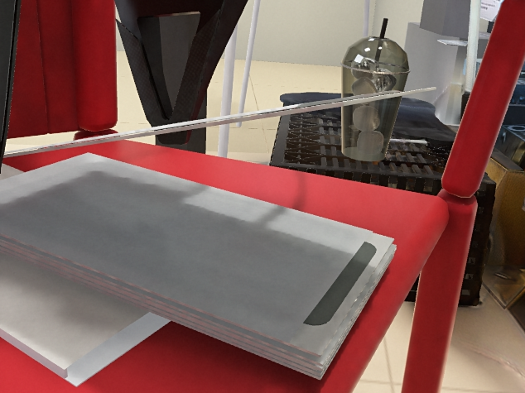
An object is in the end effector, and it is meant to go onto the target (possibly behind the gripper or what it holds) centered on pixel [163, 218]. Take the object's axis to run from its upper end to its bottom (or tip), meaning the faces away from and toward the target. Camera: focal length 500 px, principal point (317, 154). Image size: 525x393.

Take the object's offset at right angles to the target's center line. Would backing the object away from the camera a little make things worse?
No
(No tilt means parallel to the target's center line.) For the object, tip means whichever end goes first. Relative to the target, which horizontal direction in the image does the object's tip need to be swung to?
Left
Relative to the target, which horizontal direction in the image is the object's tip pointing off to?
Right
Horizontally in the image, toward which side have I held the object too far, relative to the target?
The left.
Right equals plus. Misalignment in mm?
-2.8 mm
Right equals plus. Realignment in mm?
2.8 mm
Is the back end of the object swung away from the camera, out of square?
Yes
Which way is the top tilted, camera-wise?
Away from the camera.
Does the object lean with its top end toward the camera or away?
away
